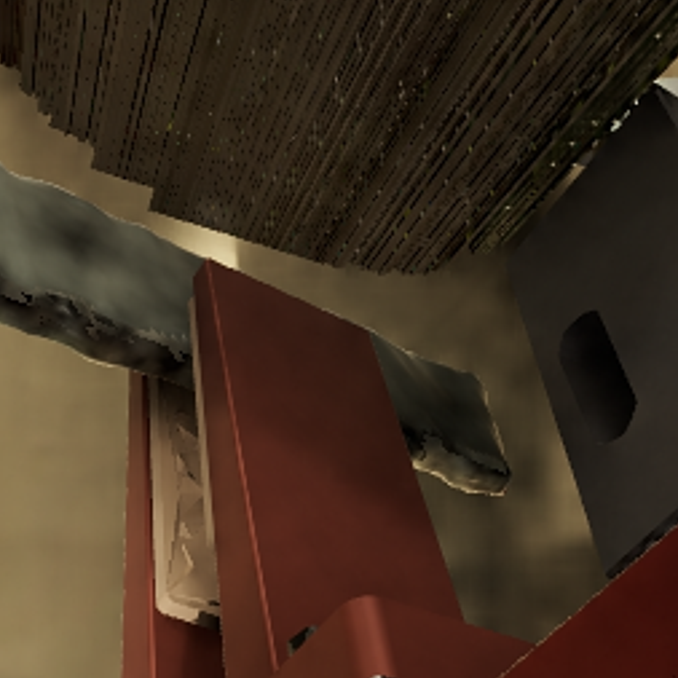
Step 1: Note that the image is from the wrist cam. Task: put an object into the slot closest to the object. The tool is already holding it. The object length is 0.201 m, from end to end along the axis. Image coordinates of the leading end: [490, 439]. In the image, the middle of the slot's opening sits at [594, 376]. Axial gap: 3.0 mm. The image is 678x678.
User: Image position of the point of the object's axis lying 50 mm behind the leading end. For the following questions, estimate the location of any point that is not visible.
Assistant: [183, 314]
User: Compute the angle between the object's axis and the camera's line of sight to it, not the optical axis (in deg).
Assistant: 53°
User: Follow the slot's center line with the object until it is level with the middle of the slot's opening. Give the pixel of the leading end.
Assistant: [506, 446]
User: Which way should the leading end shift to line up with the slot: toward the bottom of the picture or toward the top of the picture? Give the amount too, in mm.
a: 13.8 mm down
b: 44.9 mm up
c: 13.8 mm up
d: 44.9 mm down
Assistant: c
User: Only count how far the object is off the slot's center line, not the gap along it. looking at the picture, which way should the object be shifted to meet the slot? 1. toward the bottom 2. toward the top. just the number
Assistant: 2
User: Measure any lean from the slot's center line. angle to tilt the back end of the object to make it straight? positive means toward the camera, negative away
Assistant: -5°
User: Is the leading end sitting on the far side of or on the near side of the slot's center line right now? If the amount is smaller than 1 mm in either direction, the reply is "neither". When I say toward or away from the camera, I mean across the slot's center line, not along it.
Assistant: far side
